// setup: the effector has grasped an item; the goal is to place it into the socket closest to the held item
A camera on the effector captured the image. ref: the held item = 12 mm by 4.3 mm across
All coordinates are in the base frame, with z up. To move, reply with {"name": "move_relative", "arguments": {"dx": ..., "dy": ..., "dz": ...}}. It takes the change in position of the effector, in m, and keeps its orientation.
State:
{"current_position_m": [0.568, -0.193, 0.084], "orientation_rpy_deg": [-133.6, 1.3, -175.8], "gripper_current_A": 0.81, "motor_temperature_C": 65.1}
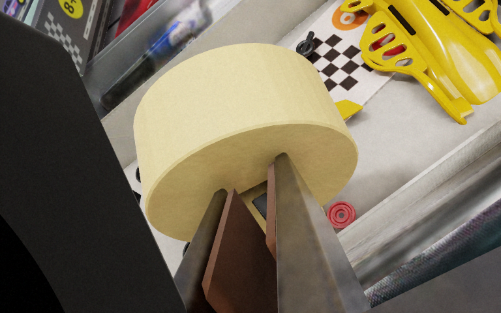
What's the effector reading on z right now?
0.084
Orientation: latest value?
[-133.6, 1.3, -175.8]
